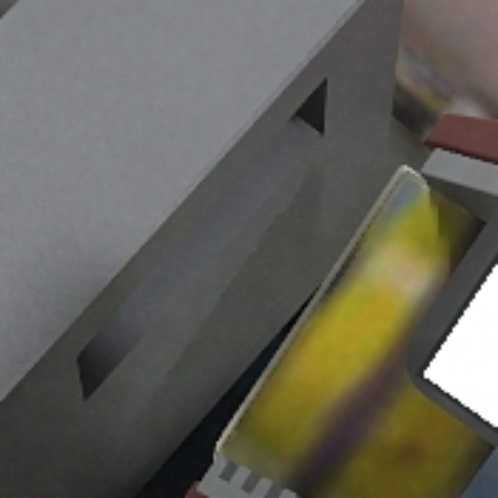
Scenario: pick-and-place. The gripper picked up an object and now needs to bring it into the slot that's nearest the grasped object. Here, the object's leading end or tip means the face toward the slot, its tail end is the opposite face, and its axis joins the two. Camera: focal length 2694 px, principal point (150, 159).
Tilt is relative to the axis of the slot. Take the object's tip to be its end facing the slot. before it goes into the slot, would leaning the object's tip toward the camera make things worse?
yes
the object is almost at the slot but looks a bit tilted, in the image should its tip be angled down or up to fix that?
its tip should be angled up.
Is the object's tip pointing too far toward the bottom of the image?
Yes
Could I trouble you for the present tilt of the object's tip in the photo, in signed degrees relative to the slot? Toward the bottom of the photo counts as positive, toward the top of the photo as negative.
+4°
